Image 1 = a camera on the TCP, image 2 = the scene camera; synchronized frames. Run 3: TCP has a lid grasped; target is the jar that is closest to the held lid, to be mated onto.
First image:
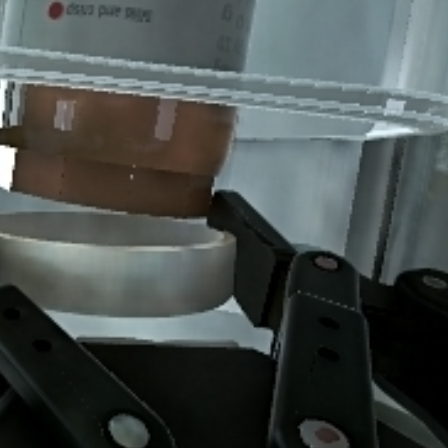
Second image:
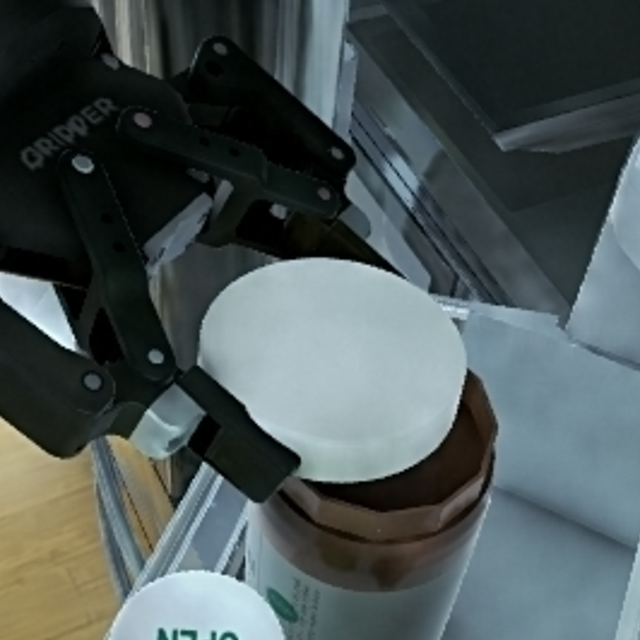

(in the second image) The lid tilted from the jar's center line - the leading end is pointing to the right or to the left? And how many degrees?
1° left

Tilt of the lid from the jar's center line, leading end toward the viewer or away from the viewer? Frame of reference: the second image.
toward

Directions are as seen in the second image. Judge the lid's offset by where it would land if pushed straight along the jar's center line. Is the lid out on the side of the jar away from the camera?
Yes

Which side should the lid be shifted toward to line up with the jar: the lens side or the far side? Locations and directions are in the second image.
the lens side
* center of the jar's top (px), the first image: (96, 197)
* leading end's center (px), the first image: (95, 225)
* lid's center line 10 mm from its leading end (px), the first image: (94, 259)
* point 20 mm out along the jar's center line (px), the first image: (86, 258)
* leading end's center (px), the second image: (328, 382)
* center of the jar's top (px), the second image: (382, 417)
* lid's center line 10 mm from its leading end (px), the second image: (332, 357)
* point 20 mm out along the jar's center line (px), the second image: (391, 373)
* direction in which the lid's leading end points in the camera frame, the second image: [-0.13, 0.67, 0.73]
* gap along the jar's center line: 6.7 mm
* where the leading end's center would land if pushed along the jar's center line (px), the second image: (326, 396)
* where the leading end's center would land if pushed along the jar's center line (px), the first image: (98, 202)
